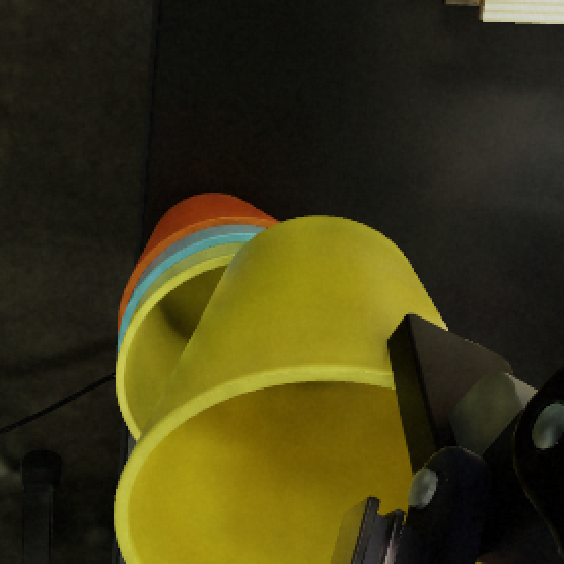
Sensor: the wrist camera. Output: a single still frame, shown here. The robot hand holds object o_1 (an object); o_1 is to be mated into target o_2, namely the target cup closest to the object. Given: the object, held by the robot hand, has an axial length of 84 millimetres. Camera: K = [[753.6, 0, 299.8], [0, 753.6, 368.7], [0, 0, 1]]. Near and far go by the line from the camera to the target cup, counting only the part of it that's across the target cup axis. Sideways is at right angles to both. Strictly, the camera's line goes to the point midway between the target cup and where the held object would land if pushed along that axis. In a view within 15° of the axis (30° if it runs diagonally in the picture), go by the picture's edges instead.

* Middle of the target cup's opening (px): [250, 380]
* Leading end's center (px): [319, 306]
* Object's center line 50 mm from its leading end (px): [321, 422]
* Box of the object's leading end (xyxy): [219, 213, 418, 385]
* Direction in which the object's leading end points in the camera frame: [0.01, -0.59, 0.81]
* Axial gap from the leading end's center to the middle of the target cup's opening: 9.1 mm
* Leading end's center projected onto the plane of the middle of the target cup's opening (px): [312, 294]
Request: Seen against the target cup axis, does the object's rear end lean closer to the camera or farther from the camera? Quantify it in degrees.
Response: Farther, 5 degrees
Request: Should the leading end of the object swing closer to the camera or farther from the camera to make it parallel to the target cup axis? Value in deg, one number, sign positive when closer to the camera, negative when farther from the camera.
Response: -5
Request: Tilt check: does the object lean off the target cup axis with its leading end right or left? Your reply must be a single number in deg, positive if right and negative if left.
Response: 14
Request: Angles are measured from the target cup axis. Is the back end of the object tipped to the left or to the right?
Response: left
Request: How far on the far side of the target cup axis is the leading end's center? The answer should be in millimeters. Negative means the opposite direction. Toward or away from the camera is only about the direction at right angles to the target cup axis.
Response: -18.0
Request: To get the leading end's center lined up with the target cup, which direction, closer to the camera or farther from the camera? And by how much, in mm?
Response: Farther, 18.0 mm
